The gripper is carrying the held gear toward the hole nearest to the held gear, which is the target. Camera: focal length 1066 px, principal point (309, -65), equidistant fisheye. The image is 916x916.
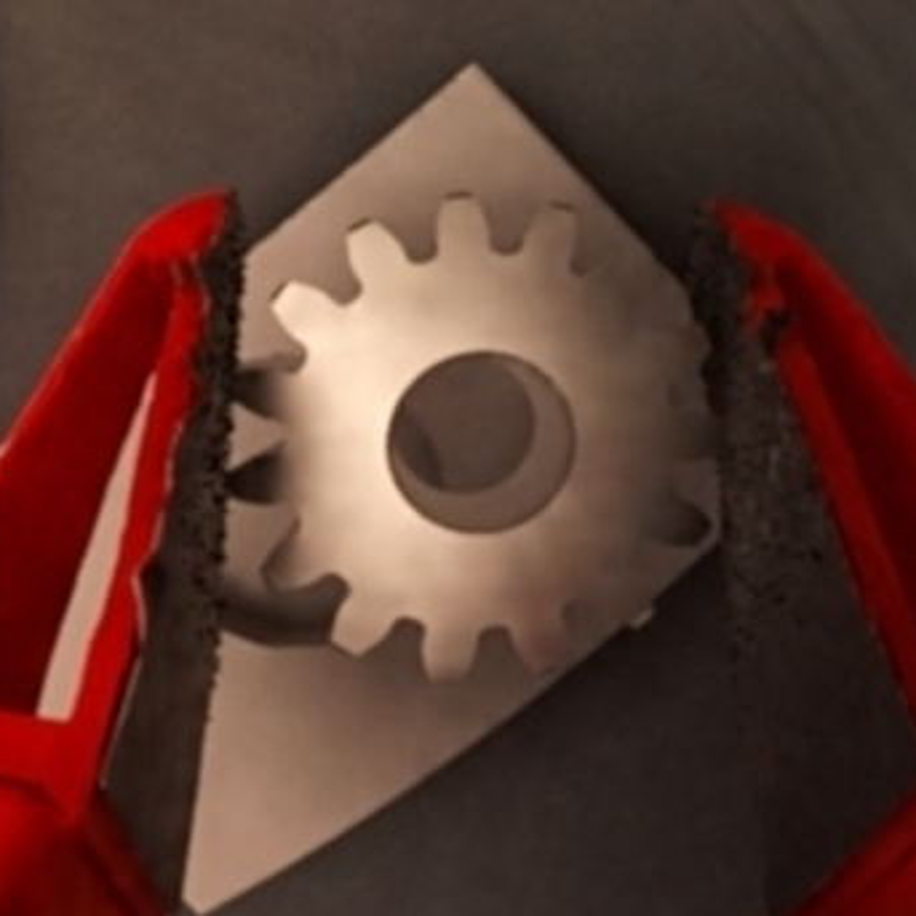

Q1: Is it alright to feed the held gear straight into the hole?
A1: Not yet. Move the held gear 2.36 cm left and 1.48 cm toward the bottom of the picture. Then slide it straight in.

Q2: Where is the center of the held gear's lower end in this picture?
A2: (464, 425)

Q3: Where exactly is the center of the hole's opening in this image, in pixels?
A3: (288, 503)

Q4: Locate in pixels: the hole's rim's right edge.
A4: (446, 503)

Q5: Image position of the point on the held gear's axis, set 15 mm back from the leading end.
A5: (472, 434)

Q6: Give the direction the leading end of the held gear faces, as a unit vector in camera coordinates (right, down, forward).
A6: [0.09, 0.39, 0.92]

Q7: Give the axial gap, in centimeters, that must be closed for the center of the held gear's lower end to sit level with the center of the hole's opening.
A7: Hard to tell when looking along the axis: probably 3.90 to 5.60 cm. A side view would settle it.

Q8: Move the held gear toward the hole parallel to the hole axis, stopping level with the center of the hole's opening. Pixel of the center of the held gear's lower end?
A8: (452, 403)

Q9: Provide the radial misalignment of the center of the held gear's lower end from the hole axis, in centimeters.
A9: 2.78
